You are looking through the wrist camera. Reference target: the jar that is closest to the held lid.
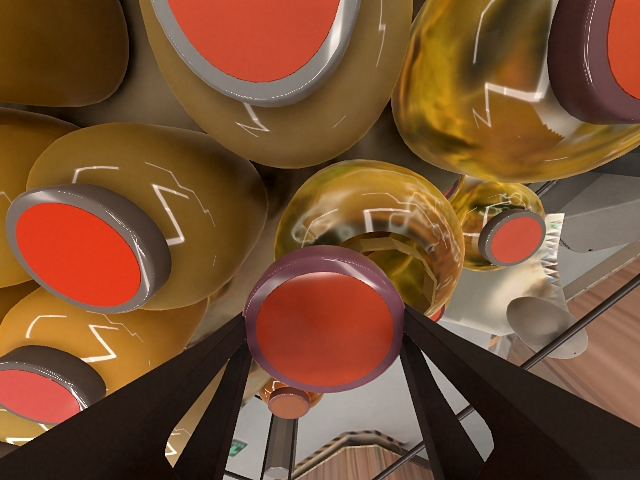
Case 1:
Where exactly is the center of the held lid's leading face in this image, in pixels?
(324,313)
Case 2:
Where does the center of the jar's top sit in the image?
(378,297)
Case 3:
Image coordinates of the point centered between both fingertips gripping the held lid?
(324,313)
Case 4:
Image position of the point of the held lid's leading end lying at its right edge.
(396,300)
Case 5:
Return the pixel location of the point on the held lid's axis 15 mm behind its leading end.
(324,334)
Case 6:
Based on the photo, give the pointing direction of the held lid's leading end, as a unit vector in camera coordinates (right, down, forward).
[0.01, -0.29, 0.96]
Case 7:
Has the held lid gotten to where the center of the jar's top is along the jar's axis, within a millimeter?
No
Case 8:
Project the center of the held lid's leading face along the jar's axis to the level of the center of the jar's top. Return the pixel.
(323,298)
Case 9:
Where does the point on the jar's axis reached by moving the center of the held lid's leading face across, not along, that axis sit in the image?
(384,312)
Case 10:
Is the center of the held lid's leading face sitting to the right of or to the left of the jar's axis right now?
Left
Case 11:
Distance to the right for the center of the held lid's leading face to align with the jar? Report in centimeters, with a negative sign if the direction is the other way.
+2.95
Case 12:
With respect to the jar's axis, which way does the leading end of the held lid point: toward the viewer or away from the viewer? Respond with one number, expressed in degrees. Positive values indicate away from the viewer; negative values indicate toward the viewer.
+7
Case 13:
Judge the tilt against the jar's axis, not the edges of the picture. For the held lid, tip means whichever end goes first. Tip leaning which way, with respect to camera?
Away from the camera.
